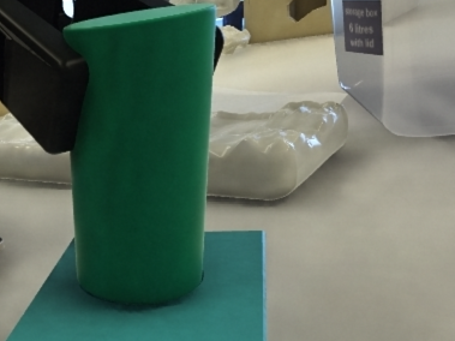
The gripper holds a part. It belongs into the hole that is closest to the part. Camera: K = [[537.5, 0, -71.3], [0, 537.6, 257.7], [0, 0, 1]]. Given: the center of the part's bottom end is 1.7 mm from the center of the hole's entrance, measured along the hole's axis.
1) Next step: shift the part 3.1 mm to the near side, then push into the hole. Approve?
Not yet. That move goes the wrong way. Swing the part's upper end 4 deg left, pivoting on its leading end. Shift the part 3.1 mm to the far side. Then slide it straight in.
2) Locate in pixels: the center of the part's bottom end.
(136, 274)
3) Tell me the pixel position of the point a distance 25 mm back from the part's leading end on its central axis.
(136, 176)
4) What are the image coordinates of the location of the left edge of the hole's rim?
(78, 278)
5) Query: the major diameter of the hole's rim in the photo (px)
126 px
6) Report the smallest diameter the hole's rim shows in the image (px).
53 px
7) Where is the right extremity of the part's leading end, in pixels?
(201, 274)
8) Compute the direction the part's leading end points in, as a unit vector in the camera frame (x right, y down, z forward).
[0.16, 0.89, 0.42]
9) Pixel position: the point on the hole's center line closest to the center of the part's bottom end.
(137, 269)
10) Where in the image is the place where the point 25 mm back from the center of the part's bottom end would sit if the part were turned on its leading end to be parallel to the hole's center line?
(128, 176)
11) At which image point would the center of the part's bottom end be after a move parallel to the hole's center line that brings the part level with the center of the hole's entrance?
(137, 281)
